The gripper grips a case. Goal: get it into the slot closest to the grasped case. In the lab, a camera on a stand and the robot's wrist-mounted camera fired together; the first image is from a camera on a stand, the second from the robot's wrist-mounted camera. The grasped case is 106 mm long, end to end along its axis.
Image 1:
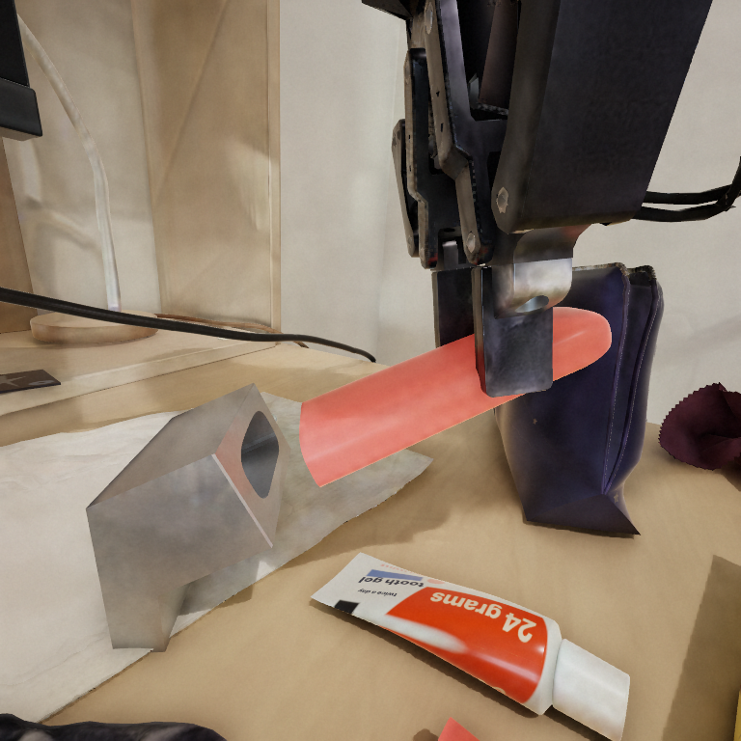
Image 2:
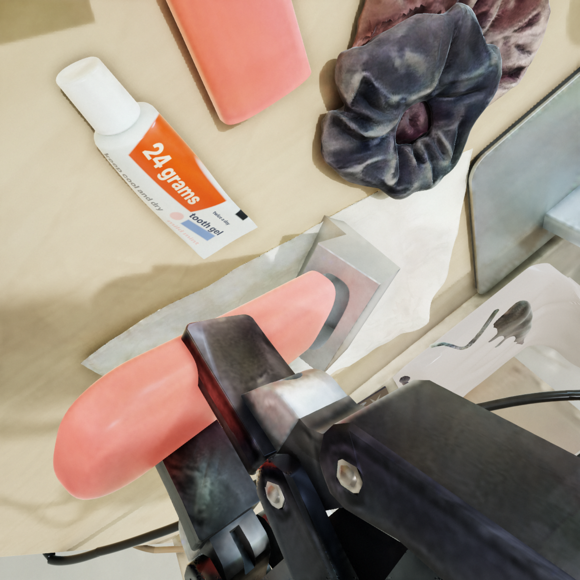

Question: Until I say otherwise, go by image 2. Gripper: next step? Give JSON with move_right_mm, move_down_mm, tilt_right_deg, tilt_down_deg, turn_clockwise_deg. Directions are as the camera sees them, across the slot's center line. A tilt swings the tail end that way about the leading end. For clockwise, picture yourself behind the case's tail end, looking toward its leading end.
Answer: {"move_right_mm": -1.5, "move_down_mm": 6.0, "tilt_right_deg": 0, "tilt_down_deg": 0, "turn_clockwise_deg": 0}
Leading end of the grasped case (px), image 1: (310, 439)
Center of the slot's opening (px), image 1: (261, 449)
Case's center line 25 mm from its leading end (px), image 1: (374, 411)
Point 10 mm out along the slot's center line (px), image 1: (286, 438)
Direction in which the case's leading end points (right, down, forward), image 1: [-0.92, 0.40, 0.01]
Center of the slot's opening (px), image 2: (320, 313)
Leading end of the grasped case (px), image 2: (306, 313)
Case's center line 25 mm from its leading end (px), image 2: (277, 332)
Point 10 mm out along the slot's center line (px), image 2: (311, 319)
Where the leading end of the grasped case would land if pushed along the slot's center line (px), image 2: (323, 302)
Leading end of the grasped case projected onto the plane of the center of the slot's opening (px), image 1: (260, 460)

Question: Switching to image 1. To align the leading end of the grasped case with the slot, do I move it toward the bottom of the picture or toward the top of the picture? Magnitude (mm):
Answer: Up, 3.7 mm

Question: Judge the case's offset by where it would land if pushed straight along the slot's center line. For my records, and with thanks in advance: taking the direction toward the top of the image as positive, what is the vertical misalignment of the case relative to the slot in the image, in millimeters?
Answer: -3.7 mm
